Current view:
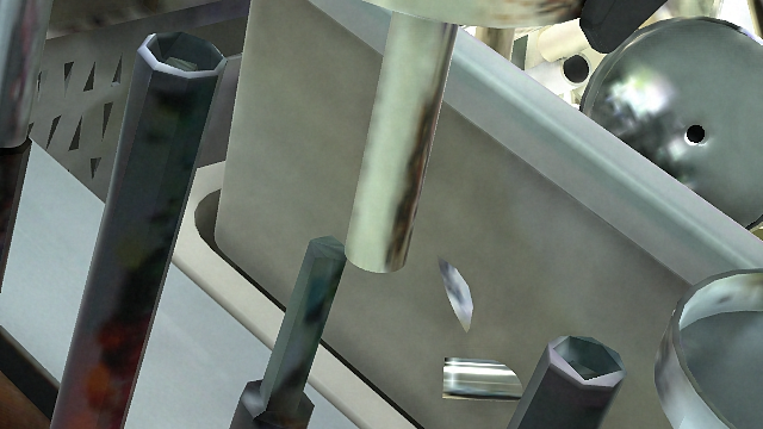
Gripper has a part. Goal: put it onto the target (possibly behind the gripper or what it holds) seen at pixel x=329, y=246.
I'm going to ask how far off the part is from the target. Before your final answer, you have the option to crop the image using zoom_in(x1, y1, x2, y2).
zoom_in(260, 130, 480, 350)
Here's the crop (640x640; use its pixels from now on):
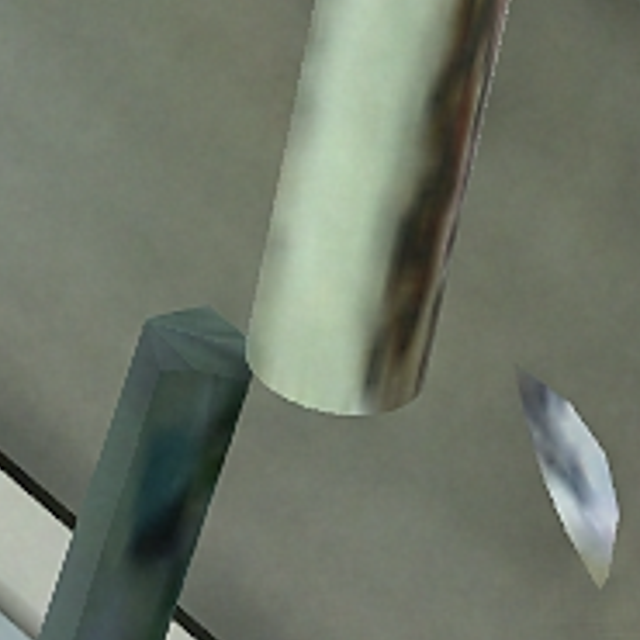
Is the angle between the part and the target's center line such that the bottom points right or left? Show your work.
Bottom at (335, 363)
20 mm back along its center line: (388, 111)
If it were straight, that would be at (411, 120)
The difference has a component of 24.2 px left
At about 15.19 px/mm, that's 24.2 / 15.19 = 1.6 mm
Its back end leans asin(1.6 / 20) = 5° that way, so its bottom points right
=> Right
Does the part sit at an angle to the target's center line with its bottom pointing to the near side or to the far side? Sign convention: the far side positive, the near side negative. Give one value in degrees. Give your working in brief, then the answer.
Bottom at (335, 363)
20 mm back along its center line: (388, 111)
If it were straight, that would be at (411, 120)
The difference has a component of 3.3 px to the far side
At about 7.72 px/mm, that's 3.3 / 7.72 = 0.4 mm
Its back end leans asin(0.4 / 20) = 1° that way, so its bottom points to the near side
=> -1
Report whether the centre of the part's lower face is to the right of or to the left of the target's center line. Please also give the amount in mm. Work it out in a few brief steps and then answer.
Bottom at (335, 363), target at (201, 337)
Gap along the axis ≈ 2.5 mm
Pushed straight on, it lands at (325, 393)
Its miss has a component of 135.6 px right
Scale that way ≈ 14.7 px/mm
Offset = 135.6 / 14.7 = 9.2 mm
=> Right, 9.2 mm
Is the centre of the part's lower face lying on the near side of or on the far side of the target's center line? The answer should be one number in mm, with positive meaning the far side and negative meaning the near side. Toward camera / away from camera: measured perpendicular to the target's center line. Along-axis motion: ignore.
-2.2
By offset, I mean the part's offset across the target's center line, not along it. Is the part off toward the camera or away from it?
toward
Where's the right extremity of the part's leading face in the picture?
(424, 384)
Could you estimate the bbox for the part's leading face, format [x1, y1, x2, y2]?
[245, 314, 424, 415]
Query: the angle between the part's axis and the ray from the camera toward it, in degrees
58°
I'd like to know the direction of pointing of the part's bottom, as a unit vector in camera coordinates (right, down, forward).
[-0.18, 0.84, 0.51]
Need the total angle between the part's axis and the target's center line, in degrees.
5°
